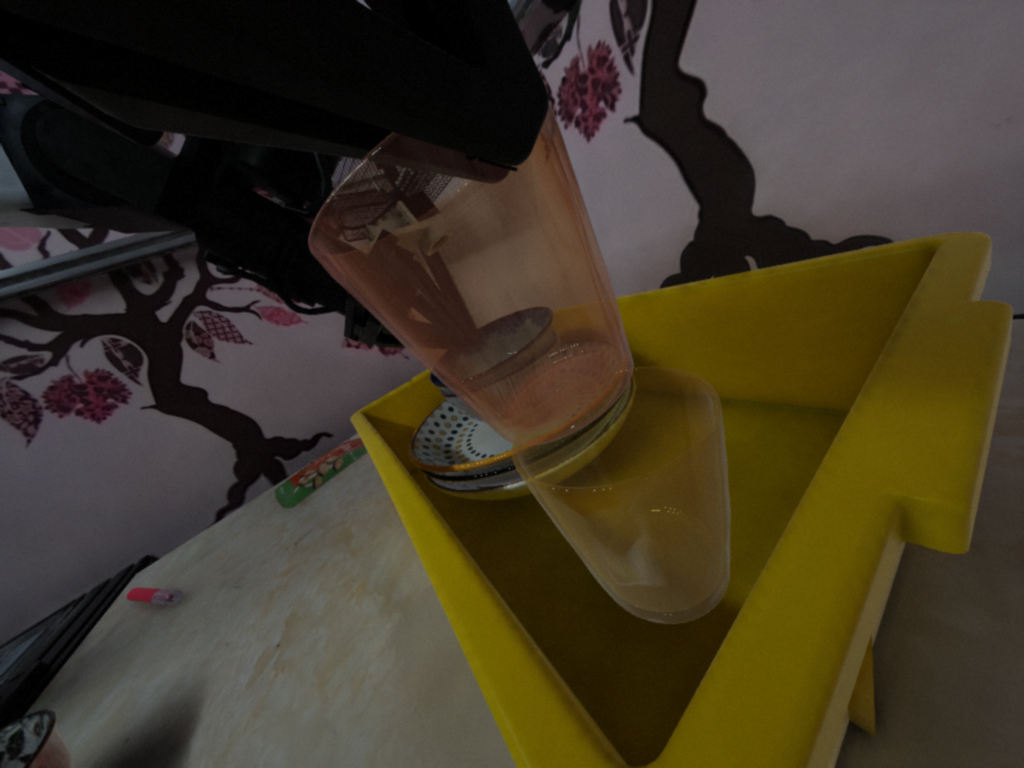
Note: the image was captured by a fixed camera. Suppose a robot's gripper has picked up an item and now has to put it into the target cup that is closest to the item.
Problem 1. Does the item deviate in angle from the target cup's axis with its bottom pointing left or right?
Right
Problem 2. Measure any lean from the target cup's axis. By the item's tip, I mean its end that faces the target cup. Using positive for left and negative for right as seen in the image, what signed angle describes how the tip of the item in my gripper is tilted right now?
-8°
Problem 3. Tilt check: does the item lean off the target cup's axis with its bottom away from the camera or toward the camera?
Away
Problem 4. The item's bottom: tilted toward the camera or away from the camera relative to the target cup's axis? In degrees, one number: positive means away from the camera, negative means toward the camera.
4
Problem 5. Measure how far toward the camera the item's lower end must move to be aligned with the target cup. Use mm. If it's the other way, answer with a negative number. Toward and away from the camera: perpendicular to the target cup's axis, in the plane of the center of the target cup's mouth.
3.7
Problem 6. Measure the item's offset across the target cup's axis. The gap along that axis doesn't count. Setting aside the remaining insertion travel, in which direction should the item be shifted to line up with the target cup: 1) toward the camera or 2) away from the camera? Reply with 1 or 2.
1
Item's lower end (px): (562, 393)
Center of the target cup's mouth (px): (602, 415)
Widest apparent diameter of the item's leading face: 151 px
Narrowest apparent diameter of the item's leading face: 70 px
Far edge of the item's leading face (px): (553, 366)
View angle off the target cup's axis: 59°
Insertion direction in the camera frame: [0.41, 0.85, 0.33]
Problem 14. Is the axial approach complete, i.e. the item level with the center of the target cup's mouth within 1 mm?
No
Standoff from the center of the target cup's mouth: 14.9 mm
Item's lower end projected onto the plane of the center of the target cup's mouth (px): (574, 421)
